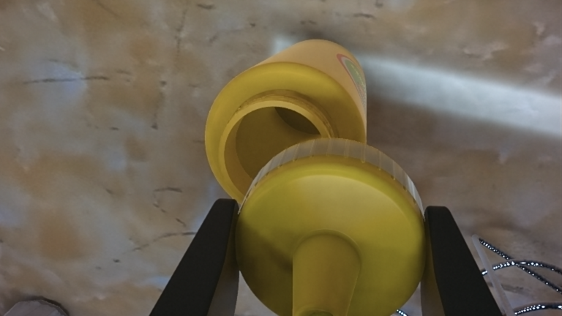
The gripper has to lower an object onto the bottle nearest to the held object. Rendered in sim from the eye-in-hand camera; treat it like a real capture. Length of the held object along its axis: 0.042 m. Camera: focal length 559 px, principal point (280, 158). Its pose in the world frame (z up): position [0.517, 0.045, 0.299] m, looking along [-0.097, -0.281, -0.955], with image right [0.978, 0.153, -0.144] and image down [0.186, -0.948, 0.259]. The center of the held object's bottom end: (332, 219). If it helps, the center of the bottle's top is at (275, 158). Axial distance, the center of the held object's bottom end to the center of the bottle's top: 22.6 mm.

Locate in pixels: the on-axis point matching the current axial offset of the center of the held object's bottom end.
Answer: (259, 184)
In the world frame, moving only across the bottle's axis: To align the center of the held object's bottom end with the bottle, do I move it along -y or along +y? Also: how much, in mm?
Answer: +y, 4.7 mm
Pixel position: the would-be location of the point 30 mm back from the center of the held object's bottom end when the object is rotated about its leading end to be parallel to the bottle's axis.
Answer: (322, 284)
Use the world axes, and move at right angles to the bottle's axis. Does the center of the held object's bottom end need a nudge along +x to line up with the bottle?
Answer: no
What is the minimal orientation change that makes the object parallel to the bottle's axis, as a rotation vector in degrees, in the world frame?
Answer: [-6, -1, 0]
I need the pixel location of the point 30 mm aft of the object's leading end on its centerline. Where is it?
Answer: (321, 301)
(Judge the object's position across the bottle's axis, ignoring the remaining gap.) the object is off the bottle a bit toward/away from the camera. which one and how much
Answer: away, 1.9 mm
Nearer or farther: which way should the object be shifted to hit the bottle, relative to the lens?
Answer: Nearer
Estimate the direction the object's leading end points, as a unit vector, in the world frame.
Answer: [-0.01, 0.11, -0.99]
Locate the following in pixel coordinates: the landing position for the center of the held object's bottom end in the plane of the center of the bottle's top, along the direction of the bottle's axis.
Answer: (337, 187)
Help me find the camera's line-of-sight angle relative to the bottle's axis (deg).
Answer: 18 degrees
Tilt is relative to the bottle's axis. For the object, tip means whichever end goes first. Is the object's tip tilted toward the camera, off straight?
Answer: Yes.
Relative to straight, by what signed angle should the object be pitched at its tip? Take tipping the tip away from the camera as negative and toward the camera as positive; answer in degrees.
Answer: -6°
